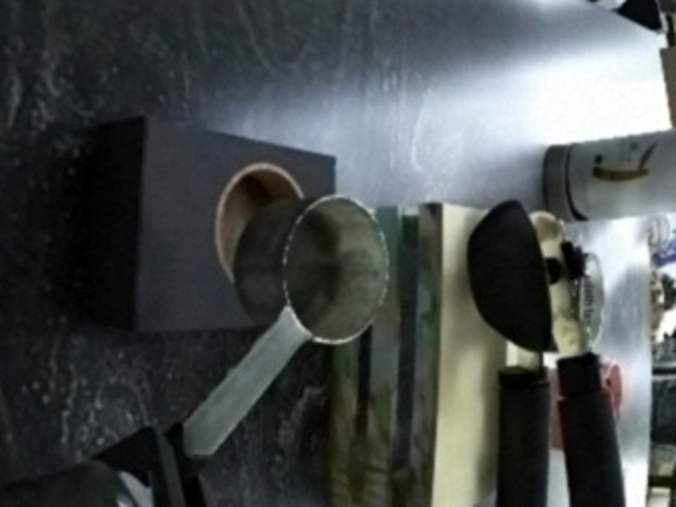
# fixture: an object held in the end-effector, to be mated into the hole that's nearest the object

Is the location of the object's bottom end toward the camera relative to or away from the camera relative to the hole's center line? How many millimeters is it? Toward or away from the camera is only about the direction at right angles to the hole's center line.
Toward, 22 mm
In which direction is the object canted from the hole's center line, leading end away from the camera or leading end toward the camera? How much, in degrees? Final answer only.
Away, 7°
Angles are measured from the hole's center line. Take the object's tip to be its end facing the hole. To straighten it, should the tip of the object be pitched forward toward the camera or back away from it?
The tip should be pitched forward toward the camera.
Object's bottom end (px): [284, 267]
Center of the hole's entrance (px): [266, 230]
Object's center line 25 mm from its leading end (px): [342, 269]
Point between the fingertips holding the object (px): [146, 472]
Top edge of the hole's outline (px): [268, 169]
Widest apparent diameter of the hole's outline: 123 px
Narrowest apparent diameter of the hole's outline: 87 px
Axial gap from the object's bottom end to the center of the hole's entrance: 30 mm
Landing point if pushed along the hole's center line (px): [219, 263]
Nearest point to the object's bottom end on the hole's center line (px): [330, 230]
